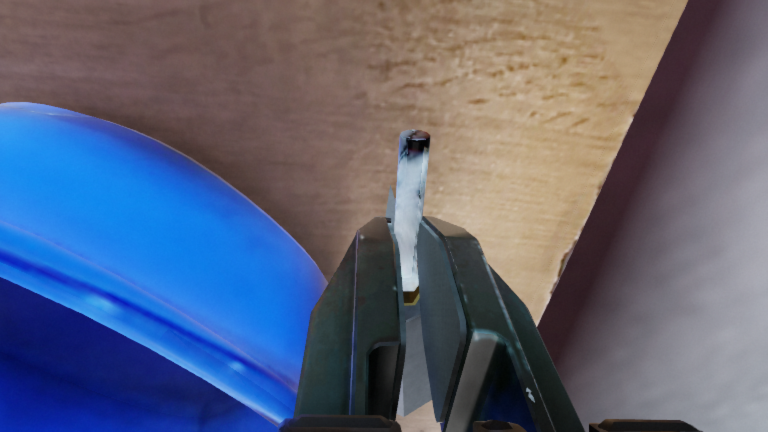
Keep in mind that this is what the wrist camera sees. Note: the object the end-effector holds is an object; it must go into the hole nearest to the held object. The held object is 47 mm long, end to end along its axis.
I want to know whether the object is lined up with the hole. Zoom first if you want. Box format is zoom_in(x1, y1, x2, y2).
zoom_in(290, 100, 510, 320)
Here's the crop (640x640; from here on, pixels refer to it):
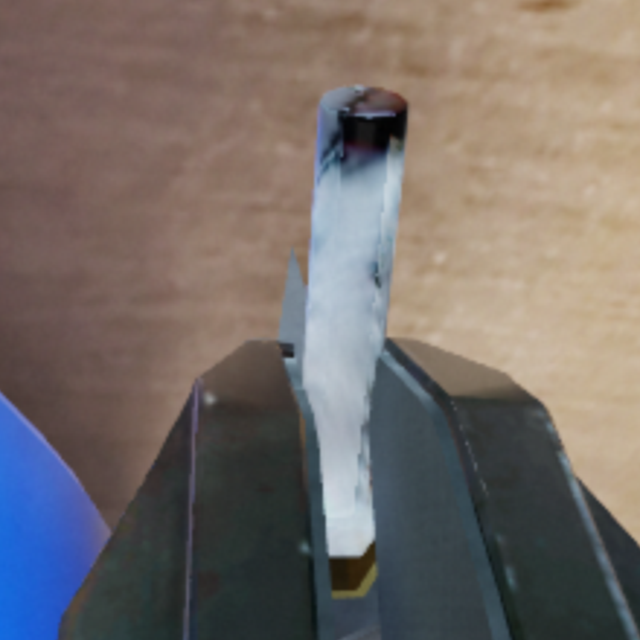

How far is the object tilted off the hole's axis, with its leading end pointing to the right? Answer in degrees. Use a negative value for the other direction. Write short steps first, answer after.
Leading end at [329, 524]
30 mm back along its center line: [350, 274]
If it were straight, that would be at [323, 270]
The difference has a component of 26.4 px to the right
At about 11.0 px/mm, that's 26.4 / 11.0 = 2.4 mm
Its rear end leans asin(2.4 / 30) = 5° that way, so its leading end points to the left
=> -5

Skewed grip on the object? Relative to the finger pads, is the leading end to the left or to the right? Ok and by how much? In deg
1° right

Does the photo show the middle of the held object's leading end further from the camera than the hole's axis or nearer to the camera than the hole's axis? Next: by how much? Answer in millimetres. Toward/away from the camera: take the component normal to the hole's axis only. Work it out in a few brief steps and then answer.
Leading end at [329, 524], hole at [314, 545]
Gap along the axis ≈ 2.4 mm
Pushed straight in, it lands at [330, 542]
Its miss has a component of 2.5 px further from the camera
Scale that way ≈ 6.31 px/mm
Offset = 2.5 / 6.31 = 0.4 mm
=> 0.4 mm further

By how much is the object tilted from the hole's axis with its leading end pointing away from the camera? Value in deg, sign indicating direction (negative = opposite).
+1

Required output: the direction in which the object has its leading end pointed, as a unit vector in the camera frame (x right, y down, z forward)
[-0.04, 0.85, 0.53]

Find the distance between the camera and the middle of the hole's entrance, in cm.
12.2 cm

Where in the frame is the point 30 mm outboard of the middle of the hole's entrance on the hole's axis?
[306, 296]

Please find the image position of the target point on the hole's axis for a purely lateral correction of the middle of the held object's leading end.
[314, 527]
